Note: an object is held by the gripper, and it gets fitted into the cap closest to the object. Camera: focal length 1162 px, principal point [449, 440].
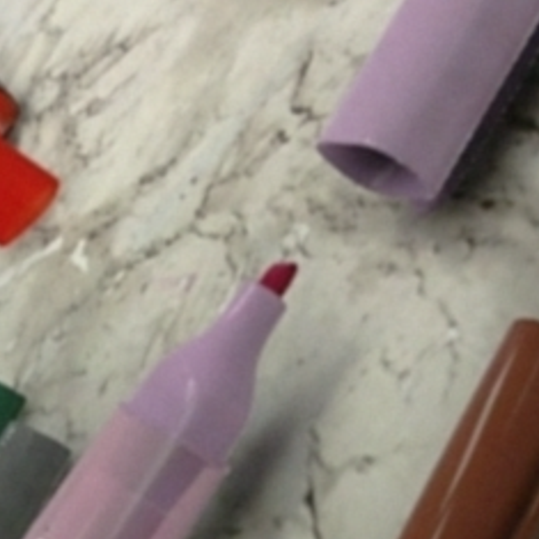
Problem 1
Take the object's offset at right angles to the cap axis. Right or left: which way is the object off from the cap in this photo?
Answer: It's off to the left.

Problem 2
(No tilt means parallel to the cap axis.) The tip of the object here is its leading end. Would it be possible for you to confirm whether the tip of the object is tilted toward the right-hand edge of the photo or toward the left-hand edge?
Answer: It is tilted toward the right-hand edge.

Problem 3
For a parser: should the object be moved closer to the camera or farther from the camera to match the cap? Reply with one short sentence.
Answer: It should be moved closer to the camera.

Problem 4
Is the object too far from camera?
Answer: Yes

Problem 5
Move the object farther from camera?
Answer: No
